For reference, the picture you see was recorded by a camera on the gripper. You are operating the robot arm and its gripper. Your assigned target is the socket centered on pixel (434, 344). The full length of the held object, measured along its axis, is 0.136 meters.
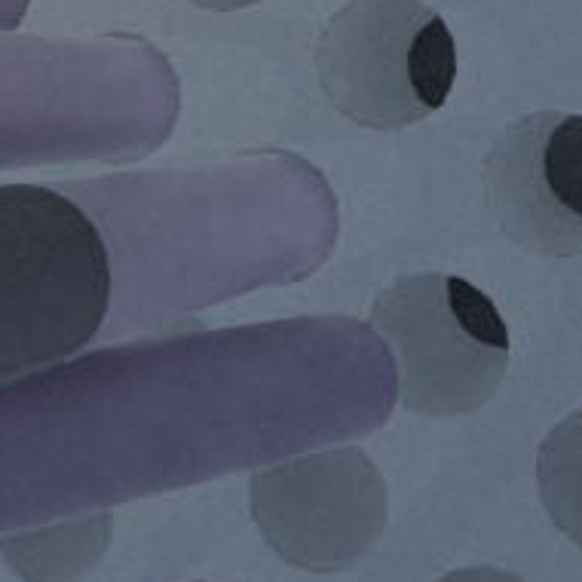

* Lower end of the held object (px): [346, 375]
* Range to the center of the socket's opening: 16.3 cm
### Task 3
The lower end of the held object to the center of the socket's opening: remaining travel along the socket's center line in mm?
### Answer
Unclear when looking along the axis: probably 0 to 14 mm. A look from the side would help.
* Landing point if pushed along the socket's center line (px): [355, 369]
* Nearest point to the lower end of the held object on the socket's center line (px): [427, 349]
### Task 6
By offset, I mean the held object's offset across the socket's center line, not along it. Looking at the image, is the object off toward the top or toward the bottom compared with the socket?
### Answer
It's off toward the bottom of the image.
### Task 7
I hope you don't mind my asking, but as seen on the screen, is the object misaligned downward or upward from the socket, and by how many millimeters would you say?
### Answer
Downward, 1.9 mm
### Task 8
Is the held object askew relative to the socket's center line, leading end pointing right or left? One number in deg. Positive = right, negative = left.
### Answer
+15.0
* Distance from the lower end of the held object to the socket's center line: 5.7 mm
